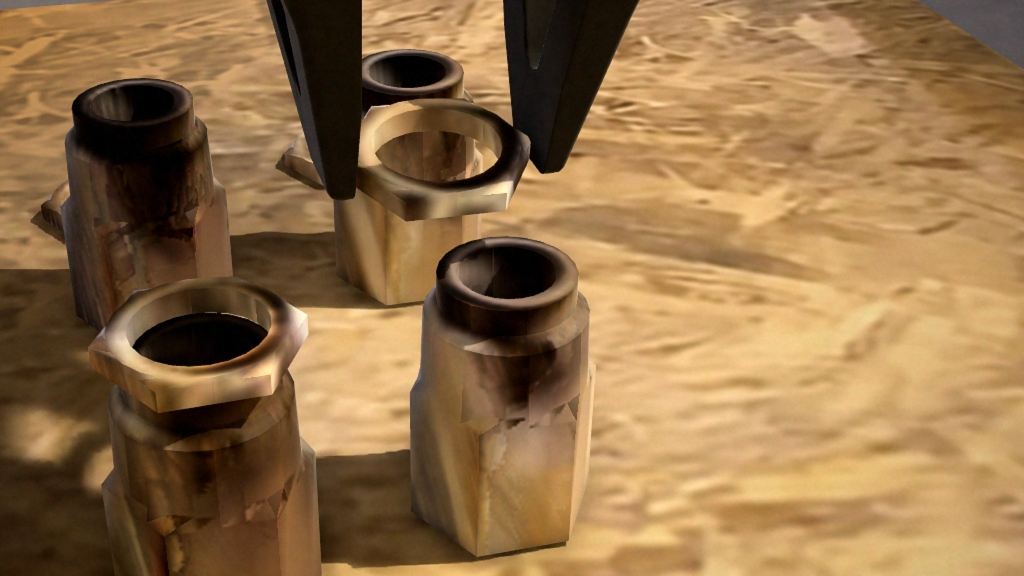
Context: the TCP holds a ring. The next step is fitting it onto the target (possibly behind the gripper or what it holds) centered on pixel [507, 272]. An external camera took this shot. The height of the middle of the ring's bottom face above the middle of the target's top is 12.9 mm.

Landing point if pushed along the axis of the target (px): (436, 240)

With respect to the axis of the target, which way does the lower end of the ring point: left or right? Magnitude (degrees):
Left, 2 deg

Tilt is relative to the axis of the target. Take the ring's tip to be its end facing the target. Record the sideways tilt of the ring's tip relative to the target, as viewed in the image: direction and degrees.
Left, 2°
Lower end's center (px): (436, 166)
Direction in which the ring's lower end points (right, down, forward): [-0.07, 0.77, 0.63]
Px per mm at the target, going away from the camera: 3.5

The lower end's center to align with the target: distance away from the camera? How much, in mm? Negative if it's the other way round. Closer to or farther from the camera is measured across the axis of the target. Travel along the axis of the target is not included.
-8.9

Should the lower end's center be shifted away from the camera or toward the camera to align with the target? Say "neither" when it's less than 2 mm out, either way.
Toward

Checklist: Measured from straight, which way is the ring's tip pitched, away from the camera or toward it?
The tip is pitched 7° away from the camera.

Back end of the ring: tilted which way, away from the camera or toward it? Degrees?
Toward the camera, 7°
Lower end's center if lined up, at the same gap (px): (509, 196)
